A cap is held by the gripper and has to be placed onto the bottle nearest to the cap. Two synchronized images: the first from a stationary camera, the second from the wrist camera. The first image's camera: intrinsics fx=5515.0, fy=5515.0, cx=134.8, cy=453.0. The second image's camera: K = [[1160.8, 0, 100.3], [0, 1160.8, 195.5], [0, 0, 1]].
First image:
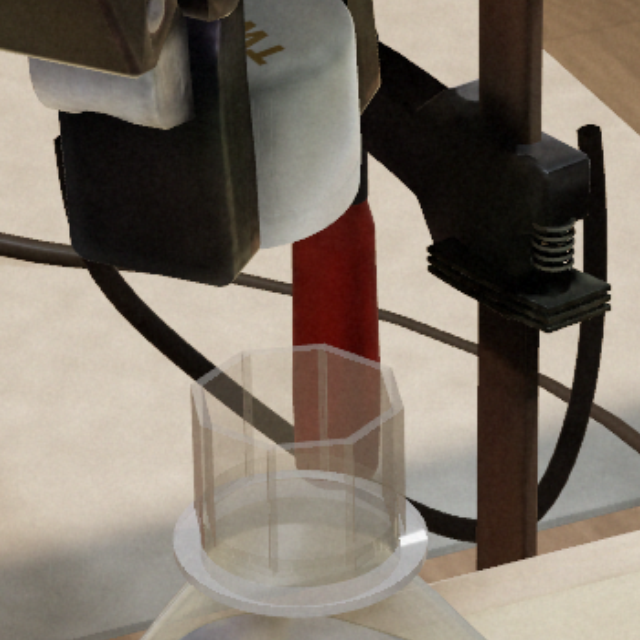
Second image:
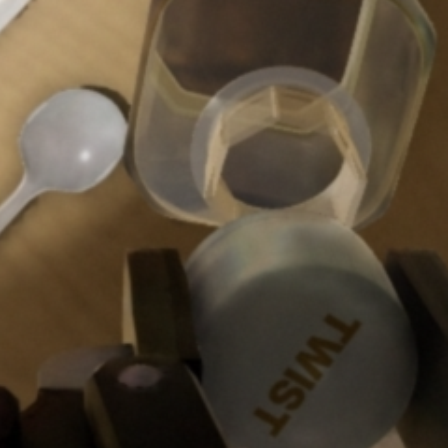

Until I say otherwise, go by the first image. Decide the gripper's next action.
Tilt the cap's tail end 7° away from the camera, pivoting on its leading end. Shift the cap 7.3 mm right and 5.3 mm towards the camera. Then guide it straight on.
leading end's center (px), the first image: [229, 174]
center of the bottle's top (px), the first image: [296, 396]
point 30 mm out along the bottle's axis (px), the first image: [291, 176]
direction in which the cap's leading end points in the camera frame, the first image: [0.01, 0.79, 0.61]
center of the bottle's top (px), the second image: [284, 190]
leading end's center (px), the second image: [277, 311]
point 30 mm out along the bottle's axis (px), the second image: [294, 262]
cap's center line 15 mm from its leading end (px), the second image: [294, 353]
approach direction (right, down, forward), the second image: [0.10, -0.34, 0.93]
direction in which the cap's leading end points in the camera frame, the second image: [0.00, -0.27, 0.96]
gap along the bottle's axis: 27.8 mm
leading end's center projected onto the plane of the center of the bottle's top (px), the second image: [271, 240]
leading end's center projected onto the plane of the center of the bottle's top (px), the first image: [235, 376]
